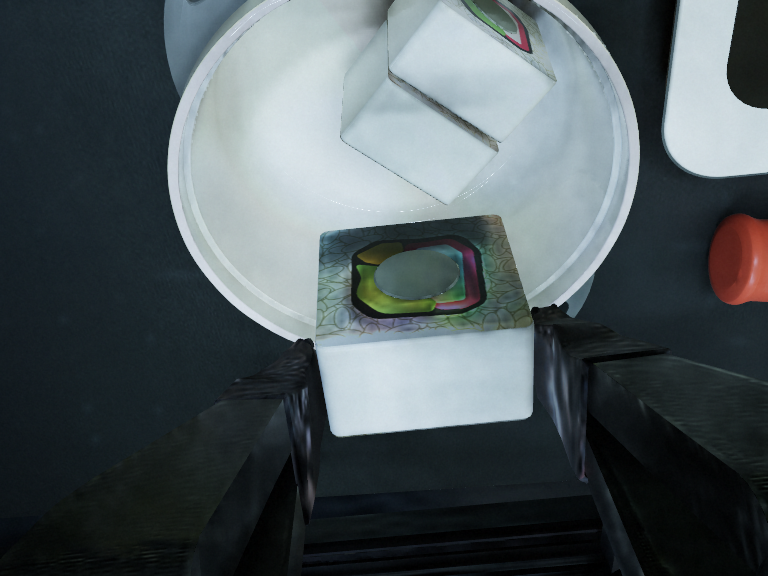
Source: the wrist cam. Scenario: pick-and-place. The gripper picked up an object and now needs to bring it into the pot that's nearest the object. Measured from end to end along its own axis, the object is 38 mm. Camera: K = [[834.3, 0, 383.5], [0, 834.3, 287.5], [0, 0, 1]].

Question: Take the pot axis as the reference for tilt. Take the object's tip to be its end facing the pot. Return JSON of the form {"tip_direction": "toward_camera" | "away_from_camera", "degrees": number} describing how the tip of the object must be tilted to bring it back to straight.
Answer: {"tip_direction": "toward_camera", "degrees": 5}
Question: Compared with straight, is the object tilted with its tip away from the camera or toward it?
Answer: It's tilted with its tip away from the camera.
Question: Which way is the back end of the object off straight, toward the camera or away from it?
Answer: Toward the camera, by 5°.
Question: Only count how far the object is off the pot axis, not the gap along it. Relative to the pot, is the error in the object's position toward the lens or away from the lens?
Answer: Toward the lens
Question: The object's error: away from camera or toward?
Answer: Toward the camera.
